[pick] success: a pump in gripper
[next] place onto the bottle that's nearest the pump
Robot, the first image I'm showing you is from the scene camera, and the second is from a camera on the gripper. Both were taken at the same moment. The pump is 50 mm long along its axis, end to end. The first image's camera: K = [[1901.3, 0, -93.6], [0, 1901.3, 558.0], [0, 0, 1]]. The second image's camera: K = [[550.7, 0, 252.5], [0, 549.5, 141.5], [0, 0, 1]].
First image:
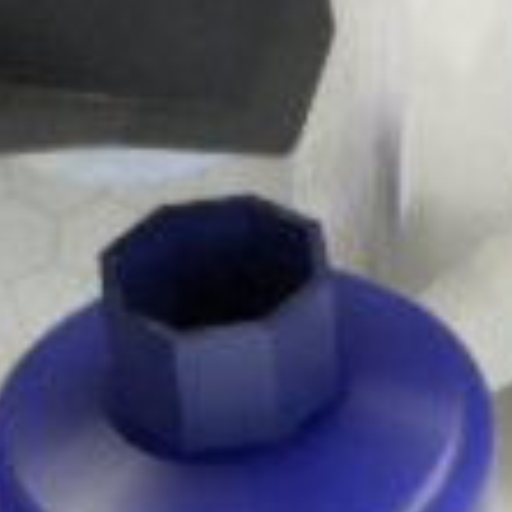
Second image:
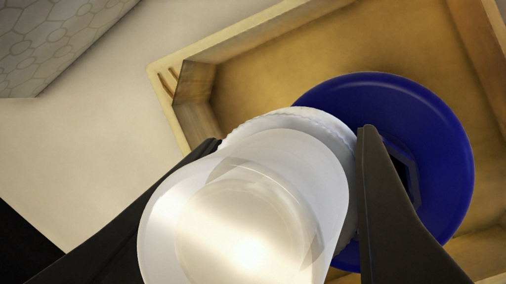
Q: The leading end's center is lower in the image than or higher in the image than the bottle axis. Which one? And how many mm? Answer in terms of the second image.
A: higher, 4.1 mm

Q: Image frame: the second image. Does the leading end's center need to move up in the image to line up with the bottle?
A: no

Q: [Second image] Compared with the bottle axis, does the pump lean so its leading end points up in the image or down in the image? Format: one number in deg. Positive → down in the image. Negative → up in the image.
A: -1

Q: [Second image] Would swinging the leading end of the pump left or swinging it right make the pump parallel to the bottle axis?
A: left

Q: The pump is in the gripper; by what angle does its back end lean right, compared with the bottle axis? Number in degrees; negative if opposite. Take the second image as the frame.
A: -3

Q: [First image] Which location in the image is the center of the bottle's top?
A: (211, 264)

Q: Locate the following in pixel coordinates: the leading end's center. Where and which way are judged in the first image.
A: (146, 102)

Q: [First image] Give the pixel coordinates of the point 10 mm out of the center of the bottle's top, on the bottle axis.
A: (203, 173)

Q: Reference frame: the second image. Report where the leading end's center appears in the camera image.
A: (297, 176)

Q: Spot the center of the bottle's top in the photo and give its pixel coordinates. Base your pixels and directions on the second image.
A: (367, 191)

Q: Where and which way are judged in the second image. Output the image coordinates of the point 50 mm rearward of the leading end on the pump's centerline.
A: (225, 256)

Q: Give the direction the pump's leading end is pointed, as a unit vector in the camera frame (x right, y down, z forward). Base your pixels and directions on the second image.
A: [0.24, -0.11, 0.97]

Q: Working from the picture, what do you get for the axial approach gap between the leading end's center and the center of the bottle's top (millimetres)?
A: 9.3 mm

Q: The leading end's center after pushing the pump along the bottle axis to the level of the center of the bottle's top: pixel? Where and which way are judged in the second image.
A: (302, 169)

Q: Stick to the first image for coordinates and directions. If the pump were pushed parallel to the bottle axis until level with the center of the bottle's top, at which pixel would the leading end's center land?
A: (156, 185)
